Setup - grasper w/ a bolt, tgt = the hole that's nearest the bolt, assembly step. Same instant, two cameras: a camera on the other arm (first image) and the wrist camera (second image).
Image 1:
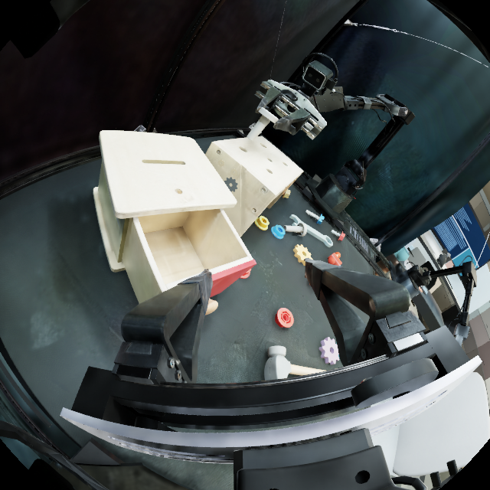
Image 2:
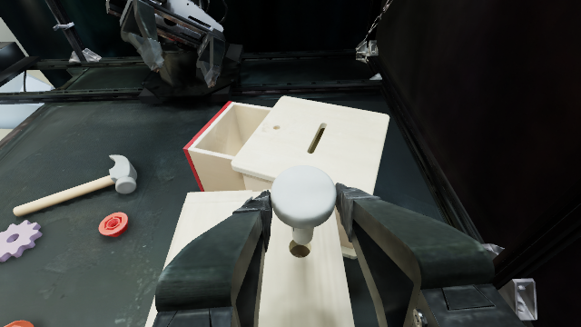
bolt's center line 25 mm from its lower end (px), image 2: (302, 217)
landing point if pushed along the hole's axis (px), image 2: (302, 251)
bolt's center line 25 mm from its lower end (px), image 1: (259, 127)
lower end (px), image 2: (302, 235)
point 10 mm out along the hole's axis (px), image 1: (246, 144)
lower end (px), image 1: (250, 138)
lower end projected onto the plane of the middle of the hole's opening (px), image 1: (243, 148)

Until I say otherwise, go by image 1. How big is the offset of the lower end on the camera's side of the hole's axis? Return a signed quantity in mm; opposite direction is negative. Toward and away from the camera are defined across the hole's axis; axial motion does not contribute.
-3.4
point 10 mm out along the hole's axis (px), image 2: (300, 239)
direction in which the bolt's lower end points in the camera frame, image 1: [-0.58, 0.62, 0.53]

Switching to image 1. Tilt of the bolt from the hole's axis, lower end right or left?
left

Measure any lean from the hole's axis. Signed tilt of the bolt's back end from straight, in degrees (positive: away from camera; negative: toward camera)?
+7.0°

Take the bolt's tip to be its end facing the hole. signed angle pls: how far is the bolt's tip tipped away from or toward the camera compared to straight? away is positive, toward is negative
-7.0°
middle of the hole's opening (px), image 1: (243, 149)
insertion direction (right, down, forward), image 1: [-0.53, 0.57, 0.64]
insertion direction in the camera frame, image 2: [0.03, 0.72, 0.70]
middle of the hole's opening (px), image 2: (300, 247)

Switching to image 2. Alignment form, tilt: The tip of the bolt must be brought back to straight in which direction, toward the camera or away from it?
The tip must be brought back 7.4° toward the camera.
